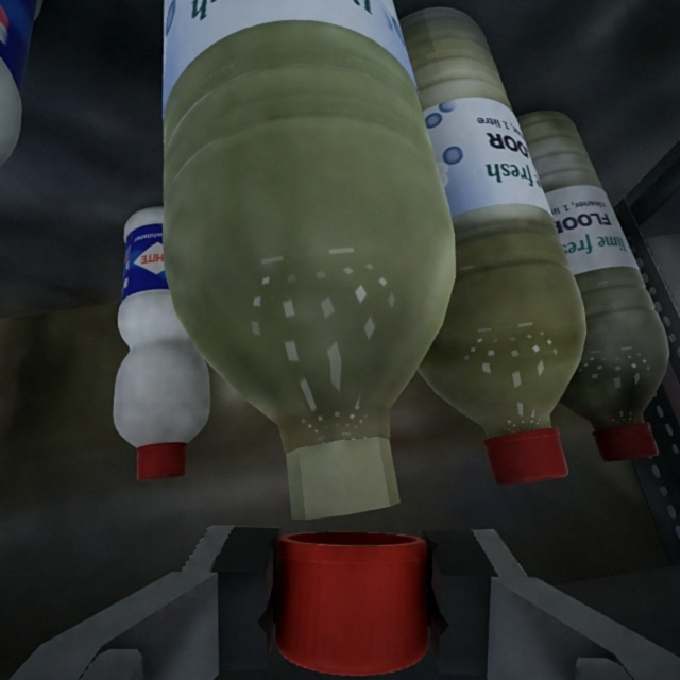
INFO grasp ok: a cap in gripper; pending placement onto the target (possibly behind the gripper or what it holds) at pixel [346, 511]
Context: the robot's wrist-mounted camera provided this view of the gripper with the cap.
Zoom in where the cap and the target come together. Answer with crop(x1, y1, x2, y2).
crop(210, 460, 420, 670)
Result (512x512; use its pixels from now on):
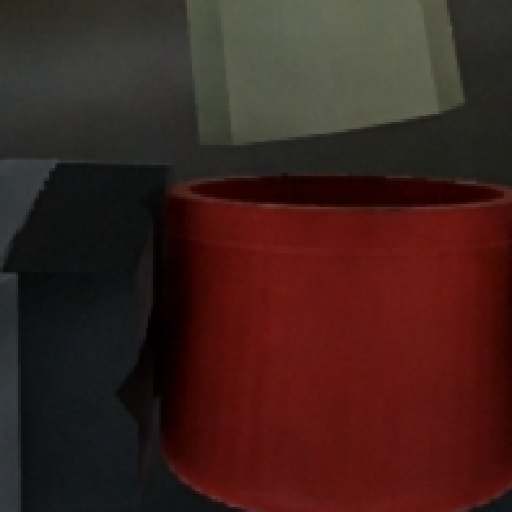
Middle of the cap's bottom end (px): (345,189)
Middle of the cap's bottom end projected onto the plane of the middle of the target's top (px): (337,129)
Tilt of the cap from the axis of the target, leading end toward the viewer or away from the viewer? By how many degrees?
1 degree away
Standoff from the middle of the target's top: 4.8 mm
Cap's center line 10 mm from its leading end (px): (345,324)
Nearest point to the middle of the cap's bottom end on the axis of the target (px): (339,178)
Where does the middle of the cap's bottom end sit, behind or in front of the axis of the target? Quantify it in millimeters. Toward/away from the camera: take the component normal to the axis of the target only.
Can't tell exactly from this view: somewhere between 13.0 mm in front and 6.0 mm behind. I'd look again from closer, or from another side.
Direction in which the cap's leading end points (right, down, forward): [0.01, -0.93, 0.36]
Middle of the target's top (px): (331,124)
